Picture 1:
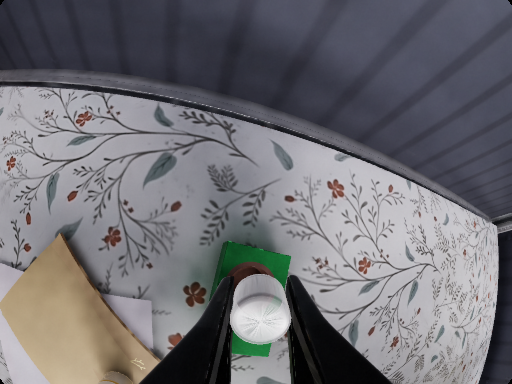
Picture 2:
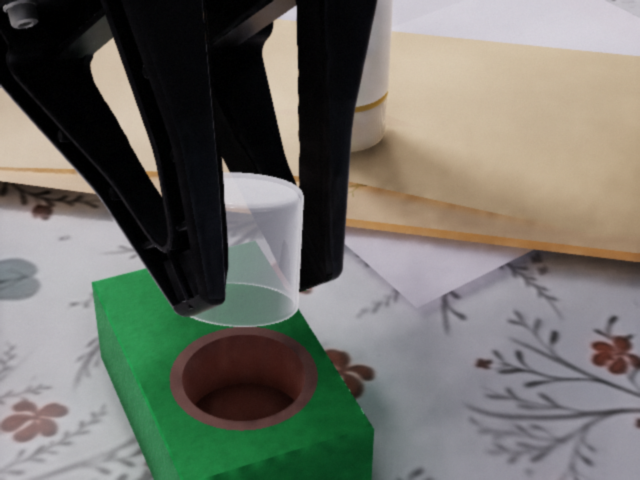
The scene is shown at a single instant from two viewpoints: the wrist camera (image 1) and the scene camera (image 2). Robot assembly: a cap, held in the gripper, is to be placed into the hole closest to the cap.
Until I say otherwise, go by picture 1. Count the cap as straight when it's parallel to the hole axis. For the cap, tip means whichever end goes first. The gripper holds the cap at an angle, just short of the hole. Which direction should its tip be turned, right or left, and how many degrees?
Left, 14.6 degrees
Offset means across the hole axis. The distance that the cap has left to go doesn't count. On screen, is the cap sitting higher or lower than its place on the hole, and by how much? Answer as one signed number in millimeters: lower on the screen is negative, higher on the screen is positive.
-2.2 mm
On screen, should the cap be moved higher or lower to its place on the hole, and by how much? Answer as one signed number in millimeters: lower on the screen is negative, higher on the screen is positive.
+2.2 mm
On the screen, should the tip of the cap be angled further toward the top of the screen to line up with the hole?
No
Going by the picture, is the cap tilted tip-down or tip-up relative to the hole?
tip-up
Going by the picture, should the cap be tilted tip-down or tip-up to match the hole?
tip-down
